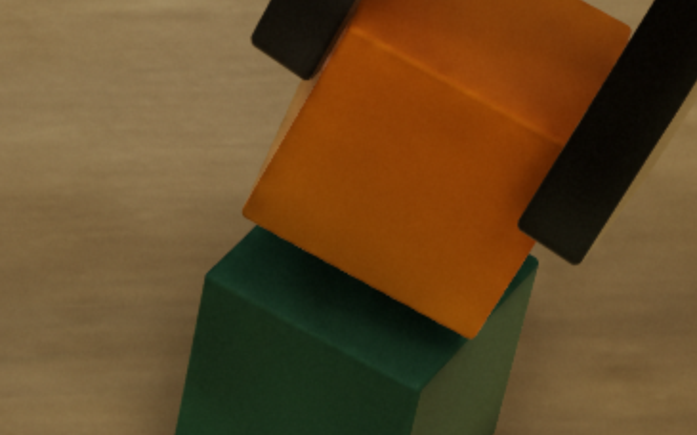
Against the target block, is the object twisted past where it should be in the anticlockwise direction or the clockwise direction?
anticlockwise
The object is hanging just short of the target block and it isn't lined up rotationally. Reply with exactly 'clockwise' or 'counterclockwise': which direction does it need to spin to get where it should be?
clockwise
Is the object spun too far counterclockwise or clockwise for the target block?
Counterclockwise
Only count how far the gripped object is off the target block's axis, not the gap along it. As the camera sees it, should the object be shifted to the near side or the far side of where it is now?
the near side
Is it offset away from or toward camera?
Away
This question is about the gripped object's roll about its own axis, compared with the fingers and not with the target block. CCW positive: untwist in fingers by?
-11°
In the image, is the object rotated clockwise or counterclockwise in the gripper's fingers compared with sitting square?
counterclockwise
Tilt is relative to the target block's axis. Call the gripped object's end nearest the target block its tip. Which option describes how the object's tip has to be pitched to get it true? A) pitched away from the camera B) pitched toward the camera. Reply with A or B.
A
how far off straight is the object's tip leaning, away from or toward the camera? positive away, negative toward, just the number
-6°
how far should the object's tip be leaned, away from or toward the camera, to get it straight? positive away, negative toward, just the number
+6°
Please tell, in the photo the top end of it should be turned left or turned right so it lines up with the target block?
left
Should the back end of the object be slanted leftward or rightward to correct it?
It should be slanted leftward.
